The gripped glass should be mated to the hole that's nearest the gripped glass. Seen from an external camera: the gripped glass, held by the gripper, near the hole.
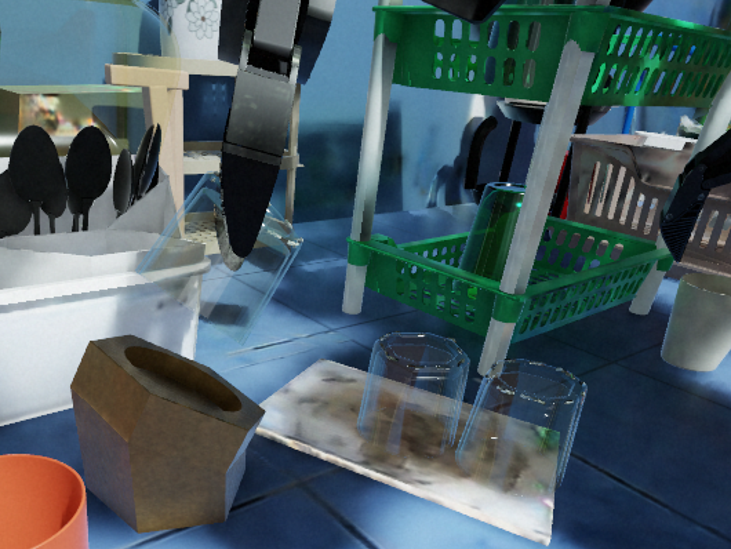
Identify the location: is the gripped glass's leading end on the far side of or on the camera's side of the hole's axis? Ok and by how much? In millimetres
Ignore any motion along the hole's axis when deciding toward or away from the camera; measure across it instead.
Unclear from this view: probably between 8.0 mm to the camera's side and 6.0 mm to the far side. I'd look again from closer, or from another side.

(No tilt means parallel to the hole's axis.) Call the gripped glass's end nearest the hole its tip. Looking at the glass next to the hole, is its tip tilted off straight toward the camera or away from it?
Its tip is tilted off toward the camera.

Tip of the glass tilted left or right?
Left

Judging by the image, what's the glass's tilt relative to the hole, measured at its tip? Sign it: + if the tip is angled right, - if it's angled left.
-7°

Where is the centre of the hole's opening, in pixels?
(185, 378)

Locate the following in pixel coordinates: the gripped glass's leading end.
(190, 309)

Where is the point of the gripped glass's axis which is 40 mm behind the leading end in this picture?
(228, 251)

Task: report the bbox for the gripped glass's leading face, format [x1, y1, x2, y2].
[134, 270, 242, 345]

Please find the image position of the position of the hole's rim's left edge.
(125, 348)

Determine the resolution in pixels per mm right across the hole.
1.7

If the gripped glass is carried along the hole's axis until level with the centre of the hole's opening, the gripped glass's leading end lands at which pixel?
(162, 368)

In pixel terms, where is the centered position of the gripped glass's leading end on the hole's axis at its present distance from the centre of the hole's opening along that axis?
(213, 321)

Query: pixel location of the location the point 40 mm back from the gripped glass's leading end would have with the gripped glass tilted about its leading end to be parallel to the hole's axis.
(220, 245)
